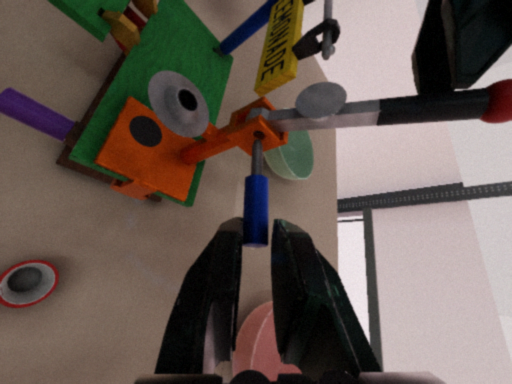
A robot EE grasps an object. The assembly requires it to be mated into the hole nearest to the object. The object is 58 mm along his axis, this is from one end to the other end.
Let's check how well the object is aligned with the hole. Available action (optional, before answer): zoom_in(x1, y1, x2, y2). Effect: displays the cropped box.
zoom_in(210, 100, 310, 200)
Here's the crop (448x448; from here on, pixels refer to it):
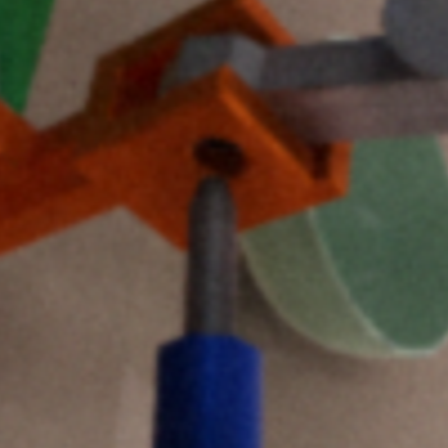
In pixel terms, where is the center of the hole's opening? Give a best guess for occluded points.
[217, 158]
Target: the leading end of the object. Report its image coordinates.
[213, 182]
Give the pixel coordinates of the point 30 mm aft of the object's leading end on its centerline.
[207, 400]
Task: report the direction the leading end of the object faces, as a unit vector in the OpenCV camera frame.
[0.02, -0.92, 0.38]
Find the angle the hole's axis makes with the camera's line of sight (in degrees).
52°
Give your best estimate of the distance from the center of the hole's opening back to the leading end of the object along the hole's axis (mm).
2 mm
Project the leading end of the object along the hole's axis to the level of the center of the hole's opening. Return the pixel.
[215, 167]
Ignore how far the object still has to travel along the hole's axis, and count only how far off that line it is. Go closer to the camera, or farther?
Closer.
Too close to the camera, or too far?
Too far.
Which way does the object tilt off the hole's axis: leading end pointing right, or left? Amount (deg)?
left, 8°
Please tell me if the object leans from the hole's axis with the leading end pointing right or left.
left
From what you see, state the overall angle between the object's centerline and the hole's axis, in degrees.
8°
